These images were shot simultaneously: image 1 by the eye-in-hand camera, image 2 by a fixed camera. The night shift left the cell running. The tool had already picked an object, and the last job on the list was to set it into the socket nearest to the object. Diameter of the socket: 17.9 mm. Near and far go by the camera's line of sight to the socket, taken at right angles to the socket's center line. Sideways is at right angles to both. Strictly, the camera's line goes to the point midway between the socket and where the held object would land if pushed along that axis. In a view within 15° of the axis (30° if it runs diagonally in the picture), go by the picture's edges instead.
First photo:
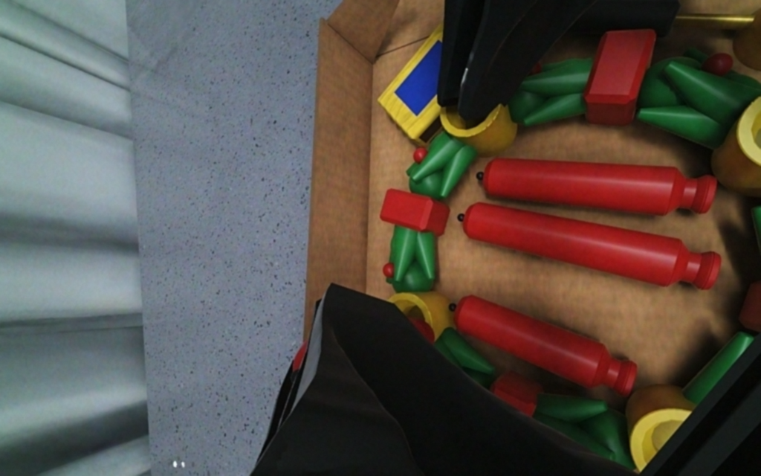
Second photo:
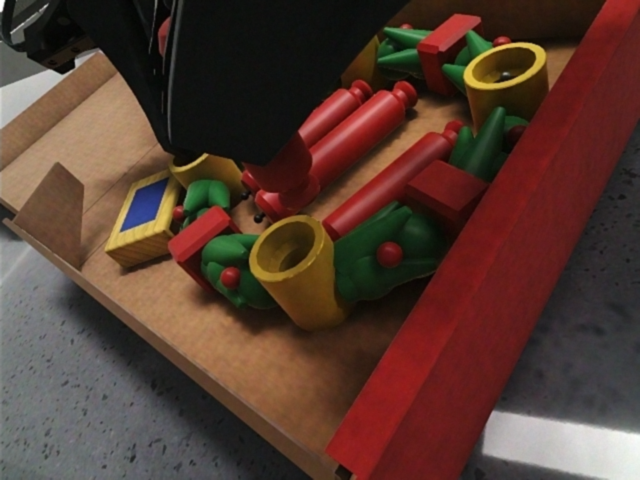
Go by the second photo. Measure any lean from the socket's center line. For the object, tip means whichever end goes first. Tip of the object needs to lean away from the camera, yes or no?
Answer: No
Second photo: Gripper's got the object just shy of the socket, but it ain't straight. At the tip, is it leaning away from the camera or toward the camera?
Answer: Away
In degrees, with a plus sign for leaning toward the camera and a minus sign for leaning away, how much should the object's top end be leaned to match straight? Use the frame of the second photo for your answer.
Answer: -3°
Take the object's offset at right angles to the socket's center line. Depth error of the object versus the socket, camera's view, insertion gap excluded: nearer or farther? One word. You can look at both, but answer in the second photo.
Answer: farther
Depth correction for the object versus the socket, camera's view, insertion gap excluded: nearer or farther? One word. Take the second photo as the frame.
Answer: nearer
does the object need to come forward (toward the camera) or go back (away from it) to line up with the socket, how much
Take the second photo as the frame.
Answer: forward, 3.1 mm
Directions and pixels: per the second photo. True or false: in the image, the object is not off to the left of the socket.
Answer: True
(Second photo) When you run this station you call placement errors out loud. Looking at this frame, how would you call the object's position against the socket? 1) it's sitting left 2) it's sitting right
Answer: 2
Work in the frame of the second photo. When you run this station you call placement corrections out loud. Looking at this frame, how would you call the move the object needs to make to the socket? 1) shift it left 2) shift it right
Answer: 1
